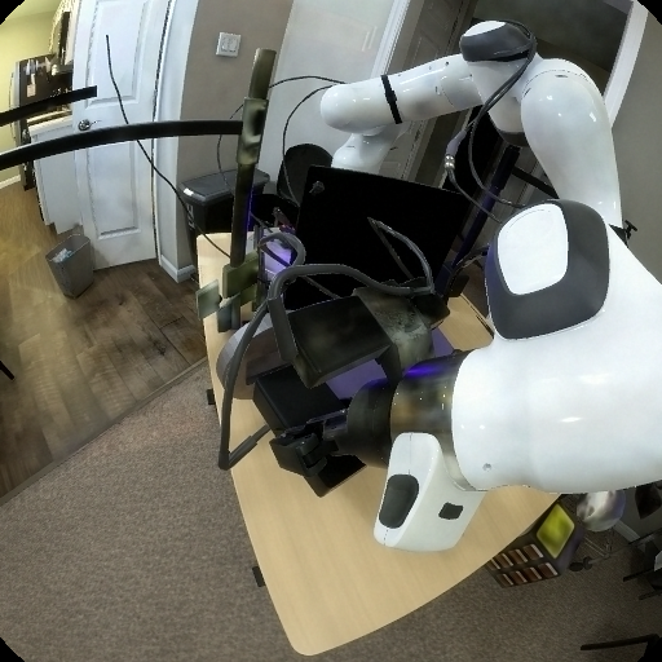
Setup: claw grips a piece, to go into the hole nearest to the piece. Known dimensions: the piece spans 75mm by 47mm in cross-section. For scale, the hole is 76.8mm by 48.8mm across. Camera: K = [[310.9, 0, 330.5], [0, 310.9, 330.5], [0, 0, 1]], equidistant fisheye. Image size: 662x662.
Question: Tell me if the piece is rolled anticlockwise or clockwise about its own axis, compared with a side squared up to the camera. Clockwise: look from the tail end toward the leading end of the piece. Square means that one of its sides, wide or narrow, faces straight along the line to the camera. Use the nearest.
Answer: Clockwise

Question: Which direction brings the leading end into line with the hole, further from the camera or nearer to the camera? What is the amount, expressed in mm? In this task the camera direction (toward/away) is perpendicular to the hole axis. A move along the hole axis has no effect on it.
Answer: Can't tell exactly from this view: somewhere between 15.0 mm nearer and 1.0 mm nearer. A closer look or another angle would help.

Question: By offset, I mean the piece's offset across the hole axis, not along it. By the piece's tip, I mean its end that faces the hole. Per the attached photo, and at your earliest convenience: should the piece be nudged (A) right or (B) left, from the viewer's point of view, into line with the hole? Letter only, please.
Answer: A

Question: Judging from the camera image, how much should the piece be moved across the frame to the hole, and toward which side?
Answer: 4.7 mm toward the right

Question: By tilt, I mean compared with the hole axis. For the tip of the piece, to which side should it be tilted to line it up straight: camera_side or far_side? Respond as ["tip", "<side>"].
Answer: ["tip", "far_side"]

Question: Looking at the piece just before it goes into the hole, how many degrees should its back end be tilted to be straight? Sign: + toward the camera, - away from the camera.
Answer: +3°

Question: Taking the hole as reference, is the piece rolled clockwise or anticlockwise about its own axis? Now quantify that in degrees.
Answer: Clockwise, 3°

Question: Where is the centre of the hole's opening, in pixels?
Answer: [274, 364]

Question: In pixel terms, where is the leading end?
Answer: [278, 378]

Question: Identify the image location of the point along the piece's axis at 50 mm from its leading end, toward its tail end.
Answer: [301, 410]

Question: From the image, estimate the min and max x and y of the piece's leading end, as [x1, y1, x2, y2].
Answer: [251, 357, 306, 398]

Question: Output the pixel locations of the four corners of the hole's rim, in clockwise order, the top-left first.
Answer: [246, 361], [303, 341], [297, 366], [245, 386]

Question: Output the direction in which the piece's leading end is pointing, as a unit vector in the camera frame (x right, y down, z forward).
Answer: [-0.59, -0.68, 0.45]

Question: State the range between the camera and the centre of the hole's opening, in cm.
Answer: 38.3 cm

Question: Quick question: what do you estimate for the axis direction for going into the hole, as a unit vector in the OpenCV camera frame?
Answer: [-0.56, -0.66, 0.50]

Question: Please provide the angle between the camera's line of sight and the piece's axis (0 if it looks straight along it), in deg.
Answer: 64°

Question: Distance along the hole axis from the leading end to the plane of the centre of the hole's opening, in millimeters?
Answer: 15.7 mm

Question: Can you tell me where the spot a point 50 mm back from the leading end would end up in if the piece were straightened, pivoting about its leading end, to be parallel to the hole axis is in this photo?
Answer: [300, 410]

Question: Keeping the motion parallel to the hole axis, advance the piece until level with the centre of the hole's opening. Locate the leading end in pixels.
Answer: [272, 368]

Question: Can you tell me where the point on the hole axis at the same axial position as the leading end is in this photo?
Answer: [280, 373]
